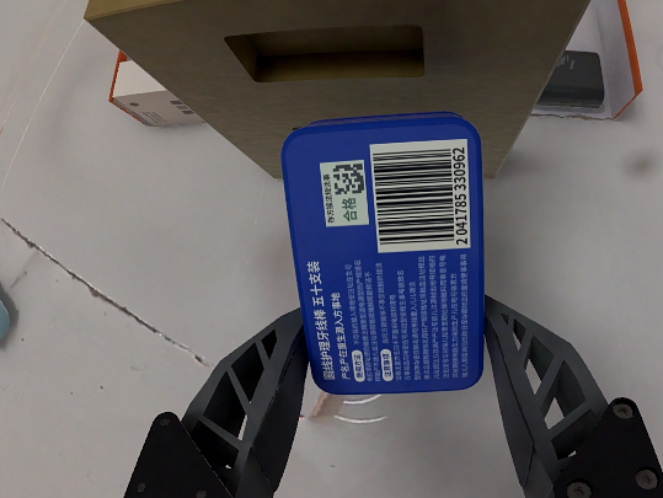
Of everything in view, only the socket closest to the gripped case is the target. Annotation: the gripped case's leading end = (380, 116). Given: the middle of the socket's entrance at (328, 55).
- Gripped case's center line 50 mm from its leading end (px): (392, 274)
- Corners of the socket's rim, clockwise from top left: (220, 37), (423, 24), (424, 77), (255, 83)
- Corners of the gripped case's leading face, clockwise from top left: (287, 127), (310, 120), (458, 110), (469, 114)
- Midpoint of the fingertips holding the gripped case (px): (395, 313)
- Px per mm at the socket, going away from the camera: 1.6
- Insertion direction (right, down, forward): [0.02, -0.99, 0.14]
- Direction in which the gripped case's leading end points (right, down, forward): [-0.07, -0.96, -0.28]
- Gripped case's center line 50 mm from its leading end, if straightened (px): (376, 286)
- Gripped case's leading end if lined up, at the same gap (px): (324, 108)
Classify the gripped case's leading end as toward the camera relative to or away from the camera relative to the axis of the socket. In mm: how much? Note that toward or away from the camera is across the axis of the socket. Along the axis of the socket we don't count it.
Away, 5 mm
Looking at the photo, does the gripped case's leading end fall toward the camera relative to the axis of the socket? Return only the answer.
No
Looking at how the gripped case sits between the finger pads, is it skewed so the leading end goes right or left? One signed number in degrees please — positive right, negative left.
0
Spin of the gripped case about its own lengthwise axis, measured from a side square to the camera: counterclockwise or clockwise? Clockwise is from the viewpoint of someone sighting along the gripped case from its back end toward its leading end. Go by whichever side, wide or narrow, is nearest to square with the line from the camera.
Counterclockwise
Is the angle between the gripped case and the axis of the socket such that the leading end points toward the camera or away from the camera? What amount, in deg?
Toward, 24°
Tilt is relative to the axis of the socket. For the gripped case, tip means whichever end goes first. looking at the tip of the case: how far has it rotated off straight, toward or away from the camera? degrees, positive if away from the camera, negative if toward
-24°
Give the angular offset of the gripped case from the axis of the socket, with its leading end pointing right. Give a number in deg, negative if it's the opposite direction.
-7
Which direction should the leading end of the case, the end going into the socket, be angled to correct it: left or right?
right
